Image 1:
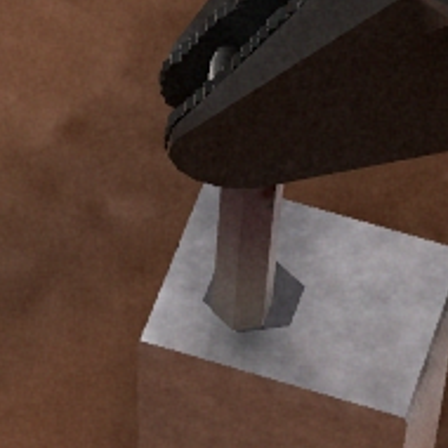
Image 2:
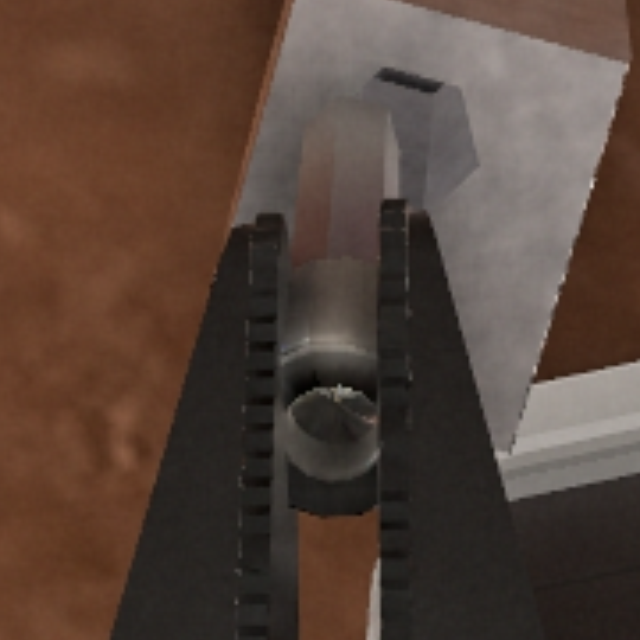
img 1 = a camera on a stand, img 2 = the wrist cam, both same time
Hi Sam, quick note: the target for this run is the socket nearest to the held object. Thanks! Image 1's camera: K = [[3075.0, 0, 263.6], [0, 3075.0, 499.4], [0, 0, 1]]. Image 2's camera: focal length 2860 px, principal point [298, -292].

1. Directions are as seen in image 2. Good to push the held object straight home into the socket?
Not yet. Swing the held object's back end 2 degrees left, pivoting on its leading end. Move the held object 0.002 m right. Then guide it straight in.
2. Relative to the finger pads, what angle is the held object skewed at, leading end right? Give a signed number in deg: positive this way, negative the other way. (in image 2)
-1
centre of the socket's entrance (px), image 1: [253, 293]
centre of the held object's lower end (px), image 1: [241, 306]
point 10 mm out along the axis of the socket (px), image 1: [258, 219]
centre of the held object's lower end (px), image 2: [352, 139]
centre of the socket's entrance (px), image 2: [403, 143]
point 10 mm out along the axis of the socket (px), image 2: [393, 228]
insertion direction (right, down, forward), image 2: [0.08, -0.22, 0.97]
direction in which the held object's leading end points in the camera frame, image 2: [0.04, -0.24, 0.97]
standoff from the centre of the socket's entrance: 0.002 m
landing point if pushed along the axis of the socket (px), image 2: [354, 126]
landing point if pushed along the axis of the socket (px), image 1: [241, 318]
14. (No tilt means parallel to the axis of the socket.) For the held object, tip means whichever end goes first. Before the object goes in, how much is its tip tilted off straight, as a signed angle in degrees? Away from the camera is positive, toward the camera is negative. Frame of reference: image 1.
-2°
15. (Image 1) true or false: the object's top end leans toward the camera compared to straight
false
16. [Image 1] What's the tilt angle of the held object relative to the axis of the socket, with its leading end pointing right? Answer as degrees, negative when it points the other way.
-1
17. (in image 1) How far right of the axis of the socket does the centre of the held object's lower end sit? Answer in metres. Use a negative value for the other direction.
-0.001
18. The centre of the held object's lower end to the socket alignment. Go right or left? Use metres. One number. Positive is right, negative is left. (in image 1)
0.001
